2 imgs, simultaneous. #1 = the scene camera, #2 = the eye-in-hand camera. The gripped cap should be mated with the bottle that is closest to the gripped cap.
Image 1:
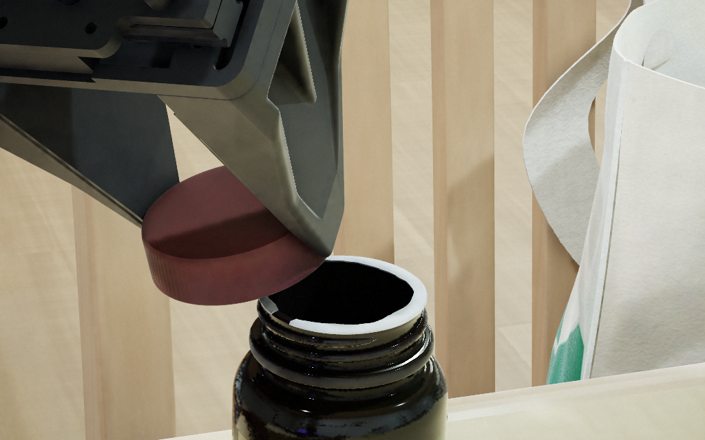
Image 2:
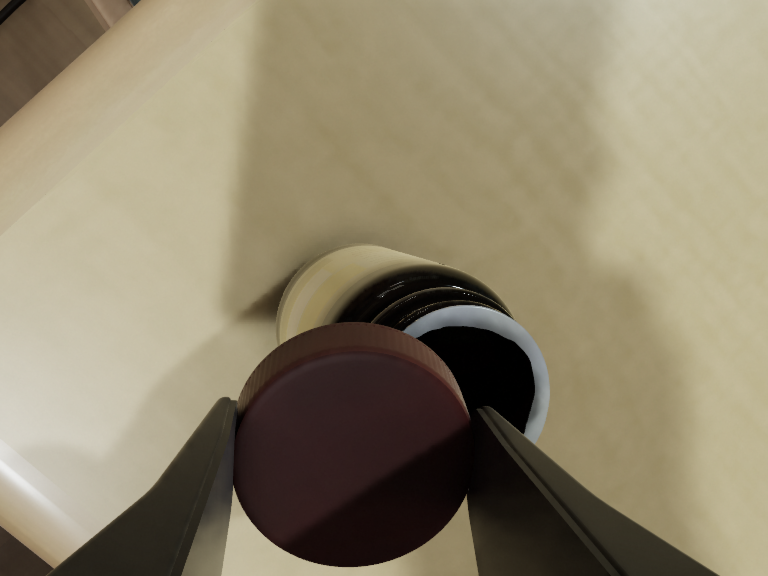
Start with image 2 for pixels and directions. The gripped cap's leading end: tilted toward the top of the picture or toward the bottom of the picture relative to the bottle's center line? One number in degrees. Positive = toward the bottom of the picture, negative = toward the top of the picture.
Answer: -10
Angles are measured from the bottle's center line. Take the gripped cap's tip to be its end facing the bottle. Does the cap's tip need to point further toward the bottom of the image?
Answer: Yes
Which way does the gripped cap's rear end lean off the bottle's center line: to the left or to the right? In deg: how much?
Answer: left, 9°
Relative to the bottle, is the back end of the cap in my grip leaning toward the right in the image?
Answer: No
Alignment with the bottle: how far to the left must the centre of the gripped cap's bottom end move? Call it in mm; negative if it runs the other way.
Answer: -22.7
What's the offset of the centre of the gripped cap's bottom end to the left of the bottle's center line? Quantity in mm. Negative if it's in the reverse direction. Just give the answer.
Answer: 22.7
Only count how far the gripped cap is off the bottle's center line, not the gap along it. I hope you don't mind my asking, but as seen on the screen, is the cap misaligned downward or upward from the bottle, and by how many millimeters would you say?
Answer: Downward, 2.5 mm
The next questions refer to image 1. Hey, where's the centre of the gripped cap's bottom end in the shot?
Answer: (243, 252)
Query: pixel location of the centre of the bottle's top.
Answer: (342, 291)
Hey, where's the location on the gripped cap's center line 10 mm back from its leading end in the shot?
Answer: (232, 213)
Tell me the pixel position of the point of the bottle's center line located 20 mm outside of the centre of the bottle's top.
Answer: (344, 207)
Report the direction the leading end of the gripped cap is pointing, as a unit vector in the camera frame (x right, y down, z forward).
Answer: [0.20, 0.84, 0.50]
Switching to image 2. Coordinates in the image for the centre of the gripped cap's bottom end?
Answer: (351, 431)
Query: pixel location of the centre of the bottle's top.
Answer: (462, 400)
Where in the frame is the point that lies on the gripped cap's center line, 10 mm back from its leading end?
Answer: (354, 459)
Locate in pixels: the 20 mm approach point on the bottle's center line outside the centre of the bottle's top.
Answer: (505, 431)
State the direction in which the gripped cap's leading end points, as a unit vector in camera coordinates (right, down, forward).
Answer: [-0.10, -0.30, 0.95]
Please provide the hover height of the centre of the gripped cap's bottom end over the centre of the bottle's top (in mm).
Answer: 5.2 mm
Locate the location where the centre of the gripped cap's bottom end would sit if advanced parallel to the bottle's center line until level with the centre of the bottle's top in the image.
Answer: (344, 422)
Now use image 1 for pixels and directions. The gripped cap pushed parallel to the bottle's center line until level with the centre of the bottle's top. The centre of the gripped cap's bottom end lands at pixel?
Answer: (243, 274)
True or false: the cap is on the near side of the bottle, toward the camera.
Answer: False
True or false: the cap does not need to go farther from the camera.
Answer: True
